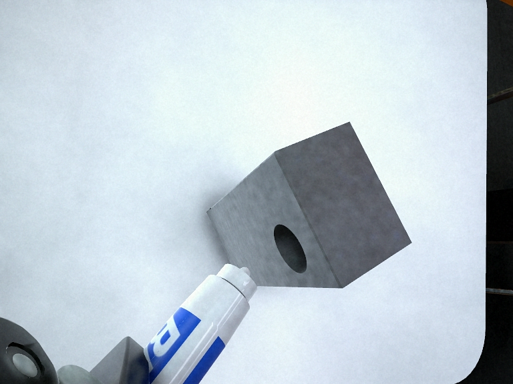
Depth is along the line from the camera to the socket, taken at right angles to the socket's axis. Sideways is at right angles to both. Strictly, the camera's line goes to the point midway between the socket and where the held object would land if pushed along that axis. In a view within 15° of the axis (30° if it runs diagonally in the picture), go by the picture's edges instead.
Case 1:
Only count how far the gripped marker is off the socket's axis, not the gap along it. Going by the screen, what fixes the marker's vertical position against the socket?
Bring it lower

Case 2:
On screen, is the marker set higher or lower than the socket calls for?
higher

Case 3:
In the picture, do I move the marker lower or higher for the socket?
Move it lower in the picture.

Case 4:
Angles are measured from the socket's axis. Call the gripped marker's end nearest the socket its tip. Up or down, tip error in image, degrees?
Up 22.0°

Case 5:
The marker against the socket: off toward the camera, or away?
toward the camera

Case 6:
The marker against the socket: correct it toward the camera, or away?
away

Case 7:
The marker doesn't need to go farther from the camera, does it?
Yes, it does.

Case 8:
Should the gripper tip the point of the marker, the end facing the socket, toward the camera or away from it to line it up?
Toward the camera
